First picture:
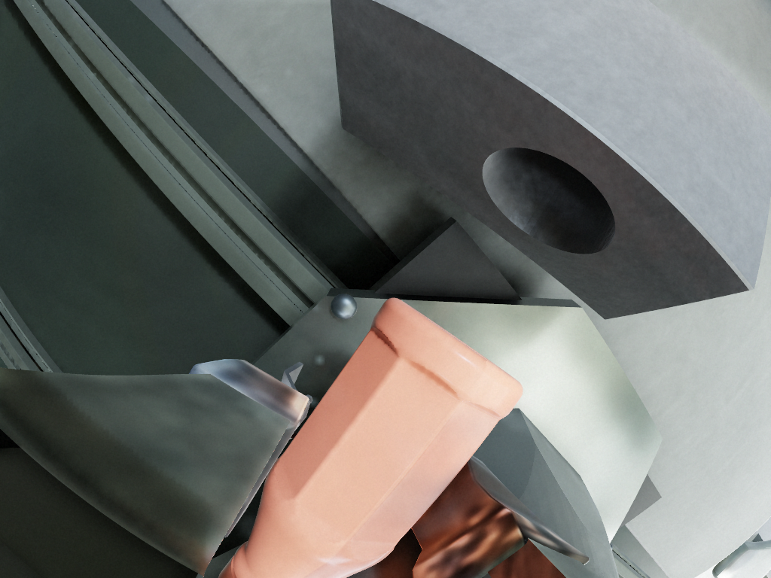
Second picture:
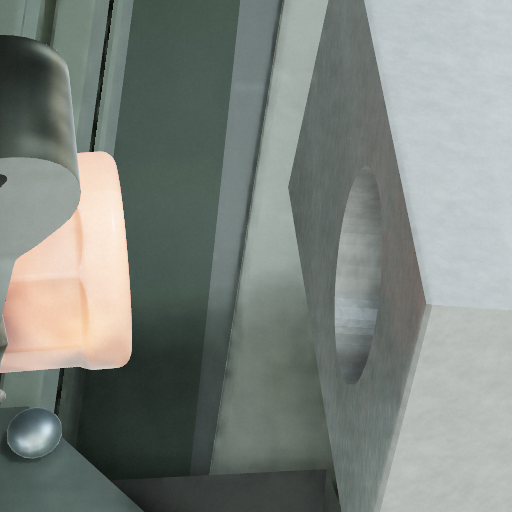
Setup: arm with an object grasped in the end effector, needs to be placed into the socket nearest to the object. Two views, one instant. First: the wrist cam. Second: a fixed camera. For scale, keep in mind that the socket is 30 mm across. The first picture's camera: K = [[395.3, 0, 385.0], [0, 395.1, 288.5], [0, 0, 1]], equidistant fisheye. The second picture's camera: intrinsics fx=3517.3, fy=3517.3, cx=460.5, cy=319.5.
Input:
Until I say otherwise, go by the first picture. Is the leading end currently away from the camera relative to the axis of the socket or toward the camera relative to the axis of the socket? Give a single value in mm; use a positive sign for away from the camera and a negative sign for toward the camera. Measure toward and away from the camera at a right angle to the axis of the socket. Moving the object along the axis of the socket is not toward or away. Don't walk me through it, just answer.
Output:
0
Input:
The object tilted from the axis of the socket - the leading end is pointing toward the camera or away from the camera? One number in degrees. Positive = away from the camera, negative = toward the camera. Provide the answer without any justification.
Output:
-10
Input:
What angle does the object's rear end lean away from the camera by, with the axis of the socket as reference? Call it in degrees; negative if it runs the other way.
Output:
10
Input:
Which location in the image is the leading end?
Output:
[459, 340]
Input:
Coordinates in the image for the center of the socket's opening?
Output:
[546, 205]
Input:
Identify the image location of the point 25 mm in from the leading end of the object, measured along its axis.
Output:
[378, 451]
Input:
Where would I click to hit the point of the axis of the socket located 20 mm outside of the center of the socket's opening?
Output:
[496, 284]
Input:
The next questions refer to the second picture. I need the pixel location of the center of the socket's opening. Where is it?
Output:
[357, 276]
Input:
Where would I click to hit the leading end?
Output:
[122, 258]
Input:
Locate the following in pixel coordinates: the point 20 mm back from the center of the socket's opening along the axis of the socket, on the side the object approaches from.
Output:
[212, 265]
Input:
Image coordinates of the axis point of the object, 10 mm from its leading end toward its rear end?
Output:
[47, 264]
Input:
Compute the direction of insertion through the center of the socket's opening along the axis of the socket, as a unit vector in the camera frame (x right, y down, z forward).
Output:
[0.97, 0.07, 0.23]
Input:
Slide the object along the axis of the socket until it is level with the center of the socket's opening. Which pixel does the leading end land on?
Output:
[357, 275]
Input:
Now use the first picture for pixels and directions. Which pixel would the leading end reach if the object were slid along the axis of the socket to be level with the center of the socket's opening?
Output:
[546, 205]
